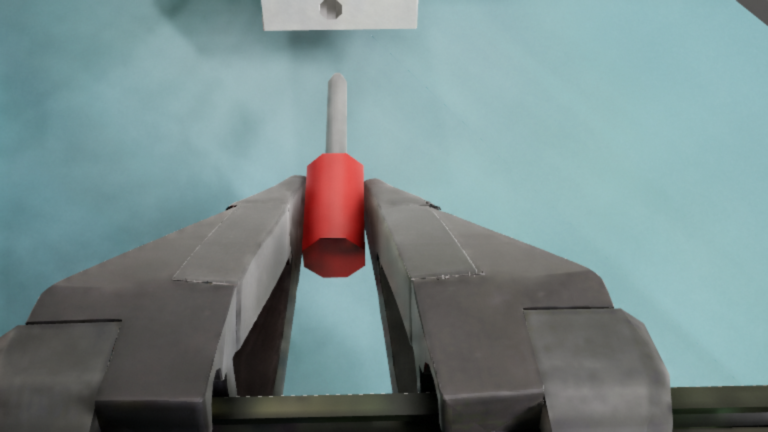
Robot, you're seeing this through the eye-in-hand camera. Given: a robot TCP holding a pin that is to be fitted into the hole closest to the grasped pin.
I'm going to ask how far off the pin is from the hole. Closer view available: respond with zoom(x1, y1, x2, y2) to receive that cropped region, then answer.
zoom(240, 0, 430, 190)
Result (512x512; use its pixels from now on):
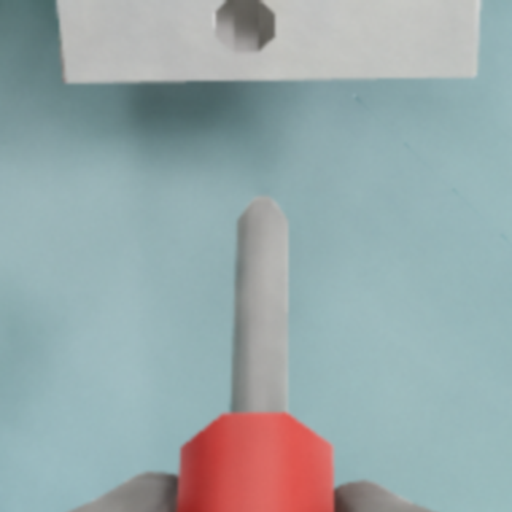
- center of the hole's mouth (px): (244, 25)
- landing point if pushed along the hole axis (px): (263, 92)
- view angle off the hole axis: 28°
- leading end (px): (263, 205)
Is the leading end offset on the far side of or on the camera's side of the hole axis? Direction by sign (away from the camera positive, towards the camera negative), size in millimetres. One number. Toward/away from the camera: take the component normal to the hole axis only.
8
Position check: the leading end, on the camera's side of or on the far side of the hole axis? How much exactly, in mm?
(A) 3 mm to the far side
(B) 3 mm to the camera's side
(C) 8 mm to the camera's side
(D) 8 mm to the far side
D
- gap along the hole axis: 22 mm
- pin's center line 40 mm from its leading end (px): (257, 483)
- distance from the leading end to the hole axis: 8 mm
